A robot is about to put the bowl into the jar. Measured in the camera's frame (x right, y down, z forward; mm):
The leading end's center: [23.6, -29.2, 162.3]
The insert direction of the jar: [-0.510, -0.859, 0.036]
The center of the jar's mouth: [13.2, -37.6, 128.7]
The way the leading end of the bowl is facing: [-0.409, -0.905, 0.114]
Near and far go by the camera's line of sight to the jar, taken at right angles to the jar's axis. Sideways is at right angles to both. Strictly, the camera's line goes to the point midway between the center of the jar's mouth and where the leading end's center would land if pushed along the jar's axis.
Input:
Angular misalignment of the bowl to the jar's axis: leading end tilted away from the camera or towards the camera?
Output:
away
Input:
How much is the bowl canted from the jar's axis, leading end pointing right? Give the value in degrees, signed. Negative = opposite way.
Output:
5
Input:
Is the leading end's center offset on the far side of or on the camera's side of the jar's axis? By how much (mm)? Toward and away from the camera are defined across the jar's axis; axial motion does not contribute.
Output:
far side, 34.2 mm
